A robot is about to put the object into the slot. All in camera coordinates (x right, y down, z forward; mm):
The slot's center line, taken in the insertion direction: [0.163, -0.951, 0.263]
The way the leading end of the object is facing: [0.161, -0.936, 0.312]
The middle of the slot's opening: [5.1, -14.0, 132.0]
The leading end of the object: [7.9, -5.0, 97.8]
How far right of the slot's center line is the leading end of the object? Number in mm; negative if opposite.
5.7
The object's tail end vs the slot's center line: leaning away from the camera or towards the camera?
Towards
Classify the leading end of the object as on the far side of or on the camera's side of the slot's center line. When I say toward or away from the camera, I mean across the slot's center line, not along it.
Camera's side
